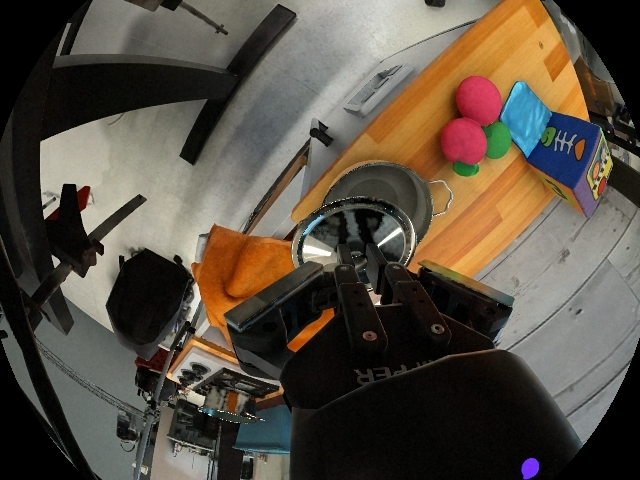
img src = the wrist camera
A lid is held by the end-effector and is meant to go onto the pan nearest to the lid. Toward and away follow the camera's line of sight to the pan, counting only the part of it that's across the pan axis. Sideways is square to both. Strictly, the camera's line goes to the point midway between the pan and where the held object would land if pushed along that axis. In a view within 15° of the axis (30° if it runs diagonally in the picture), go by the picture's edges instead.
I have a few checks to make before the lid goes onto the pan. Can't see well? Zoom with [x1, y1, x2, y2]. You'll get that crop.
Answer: [190, 150, 450, 410]
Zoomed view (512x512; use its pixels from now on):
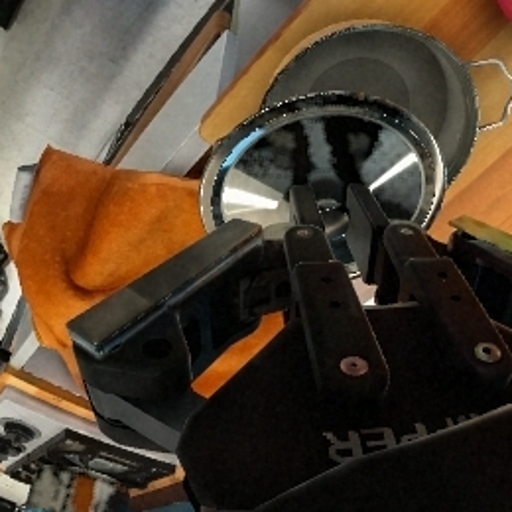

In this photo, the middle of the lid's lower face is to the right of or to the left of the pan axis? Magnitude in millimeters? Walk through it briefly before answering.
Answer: Leading end at (325, 201), pan at (372, 138)
Gap along the axis ≈ 21.7 mm
Pushed straight on, it lands at (318, 171)
Its miss has a component of 62.3 px to the left
Scale that way ≈ 2.33 px/mm
Offset = 62.3 / 2.33 = 26.7 mm
Answer: 26.7 mm left

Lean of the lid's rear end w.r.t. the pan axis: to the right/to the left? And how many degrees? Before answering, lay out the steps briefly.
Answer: Leading end at (325, 201)
10 mm back along its center line: (328, 219)
If it were straight, that would be at (328, 218)
The difference has a component of 0.6 px to the left
At about 2.64 px/mm, that's 0.6 / 2.64 = 0.2 mm
Its rear end leans asin(0.2 / 10) = 1° that way, so its leading end points to the right
Answer: 1 degree left

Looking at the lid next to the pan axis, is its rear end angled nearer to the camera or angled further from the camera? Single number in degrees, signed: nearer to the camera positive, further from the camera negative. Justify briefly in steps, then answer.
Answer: Leading end at (325, 201)
10 mm back along its center line: (328, 219)
If it were straight, that would be at (328, 218)
The difference has a component of 1.1 px further from the camera
At about 2.01 px/mm, that's 1.1 / 2.01 = 0.5 mm
Its rear end leans asin(0.5 / 10) = 3° that way, so its leading end points nearer to the camera
Answer: -3

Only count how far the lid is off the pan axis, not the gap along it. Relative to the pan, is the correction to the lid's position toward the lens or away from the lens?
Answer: Toward the lens

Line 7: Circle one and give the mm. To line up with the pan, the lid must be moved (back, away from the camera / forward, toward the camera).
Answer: Forward, toward the camera, 6.9 mm

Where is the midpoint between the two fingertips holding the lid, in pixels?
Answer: (328, 205)

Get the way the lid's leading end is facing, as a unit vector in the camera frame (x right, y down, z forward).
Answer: [-0.01, -0.61, 0.79]

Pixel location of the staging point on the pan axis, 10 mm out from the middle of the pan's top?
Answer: (378, 150)

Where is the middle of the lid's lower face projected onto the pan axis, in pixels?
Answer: (385, 166)
